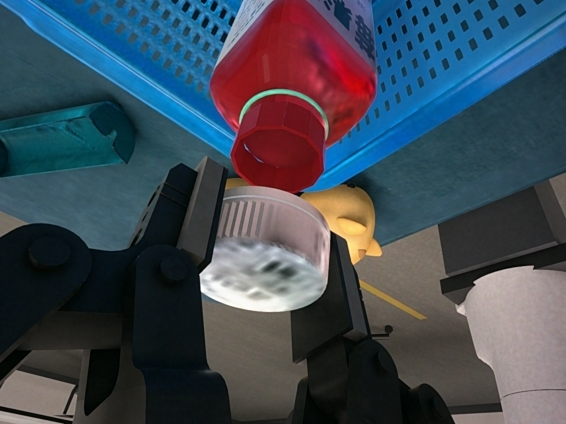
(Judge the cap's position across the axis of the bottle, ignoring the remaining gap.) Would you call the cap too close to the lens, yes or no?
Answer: Yes

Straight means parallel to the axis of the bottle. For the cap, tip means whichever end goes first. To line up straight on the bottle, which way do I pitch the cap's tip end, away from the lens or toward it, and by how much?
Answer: Toward the lens, 2°
